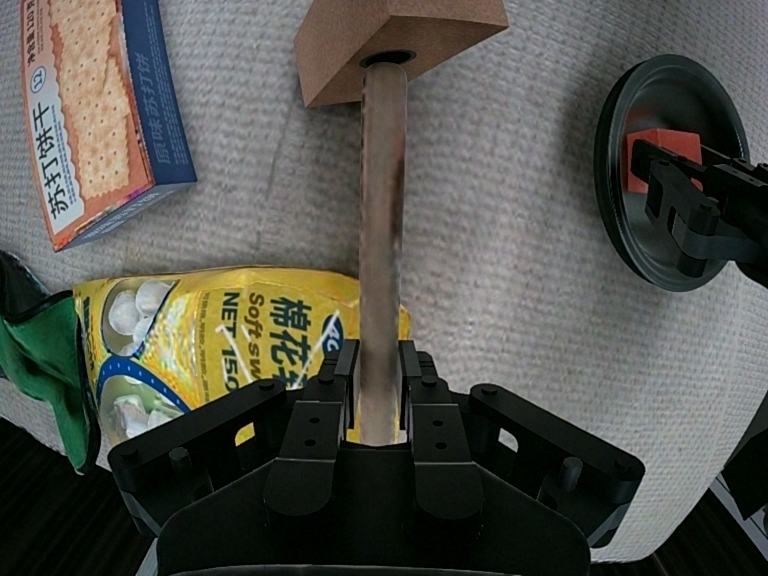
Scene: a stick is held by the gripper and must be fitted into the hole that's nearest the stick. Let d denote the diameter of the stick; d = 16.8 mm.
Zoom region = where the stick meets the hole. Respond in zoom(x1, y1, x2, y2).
zoom(310, 20, 510, 220)
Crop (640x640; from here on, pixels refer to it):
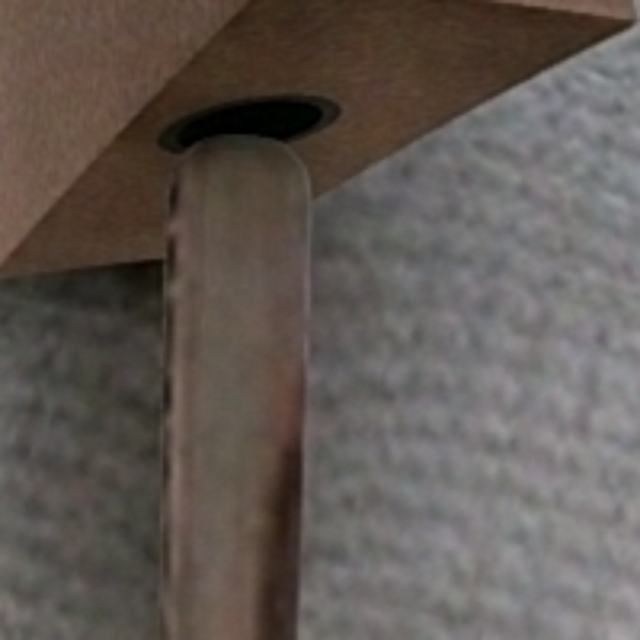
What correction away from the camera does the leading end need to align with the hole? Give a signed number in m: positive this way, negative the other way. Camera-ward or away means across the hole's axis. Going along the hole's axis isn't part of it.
-0.001
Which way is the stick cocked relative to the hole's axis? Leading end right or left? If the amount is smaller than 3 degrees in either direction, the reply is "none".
right
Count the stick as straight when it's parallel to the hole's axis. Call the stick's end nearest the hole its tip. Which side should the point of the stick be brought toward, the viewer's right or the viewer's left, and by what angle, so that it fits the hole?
The viewer's left, 12°
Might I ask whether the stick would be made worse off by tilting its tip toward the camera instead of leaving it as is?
No
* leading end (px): (240, 149)
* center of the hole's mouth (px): (249, 126)
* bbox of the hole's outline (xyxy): [175, 100, 323, 150]
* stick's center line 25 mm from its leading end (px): (235, 349)
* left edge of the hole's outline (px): (175, 140)
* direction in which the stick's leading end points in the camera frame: [0.02, -0.96, -0.27]
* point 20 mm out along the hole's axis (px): (281, 283)
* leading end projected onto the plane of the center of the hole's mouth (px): (236, 130)
